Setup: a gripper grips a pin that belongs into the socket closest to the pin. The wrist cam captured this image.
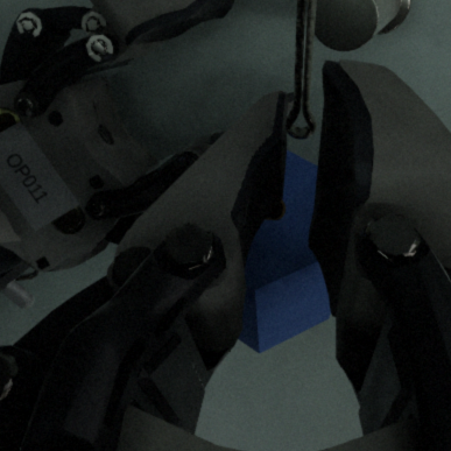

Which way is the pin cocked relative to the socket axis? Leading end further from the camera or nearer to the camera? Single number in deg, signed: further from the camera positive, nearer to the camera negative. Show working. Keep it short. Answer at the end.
If it were straight, the pin would be seen about 41° from end-on
It's seen about 53° from end-on
Its back end leans 53 - 41 = 12° further from the camera, so its leading end points nearer to the camera
So: -12
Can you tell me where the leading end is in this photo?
(300, 137)
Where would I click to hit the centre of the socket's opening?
(264, 208)
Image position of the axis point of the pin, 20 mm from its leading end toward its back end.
(303, 66)
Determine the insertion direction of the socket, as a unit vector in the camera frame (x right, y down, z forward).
[-0.06, 0.65, 0.76]
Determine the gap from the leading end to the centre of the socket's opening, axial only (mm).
31.9
